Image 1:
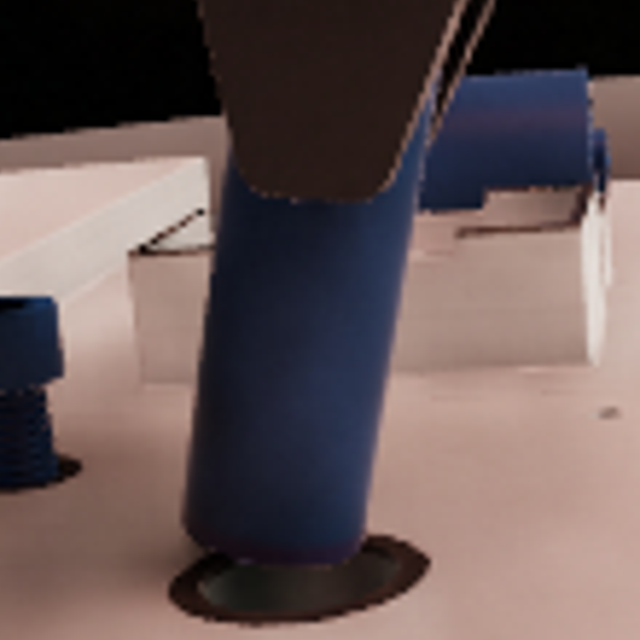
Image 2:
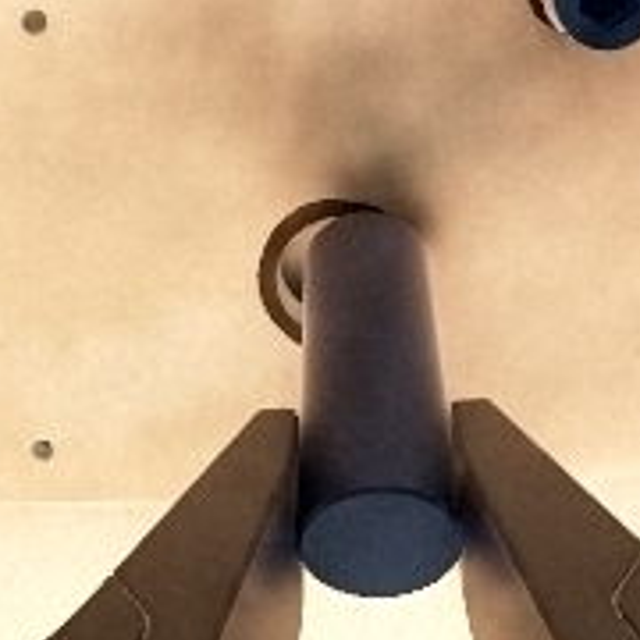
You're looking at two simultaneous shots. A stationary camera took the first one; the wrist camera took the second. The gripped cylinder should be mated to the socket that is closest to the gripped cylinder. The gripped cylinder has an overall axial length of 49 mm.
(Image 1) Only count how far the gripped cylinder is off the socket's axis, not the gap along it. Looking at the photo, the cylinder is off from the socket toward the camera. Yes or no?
No

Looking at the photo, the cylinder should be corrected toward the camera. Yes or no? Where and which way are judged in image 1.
Yes

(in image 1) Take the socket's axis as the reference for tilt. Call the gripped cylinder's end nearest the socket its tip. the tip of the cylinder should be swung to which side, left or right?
right

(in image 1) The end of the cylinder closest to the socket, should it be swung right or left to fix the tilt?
It should be swung right.

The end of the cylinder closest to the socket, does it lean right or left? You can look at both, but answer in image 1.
It leans left.

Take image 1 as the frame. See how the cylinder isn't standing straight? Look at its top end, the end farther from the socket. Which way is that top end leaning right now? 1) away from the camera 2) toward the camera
2

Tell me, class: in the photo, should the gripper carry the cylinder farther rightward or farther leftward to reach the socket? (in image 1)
It should carry it farther rightward.
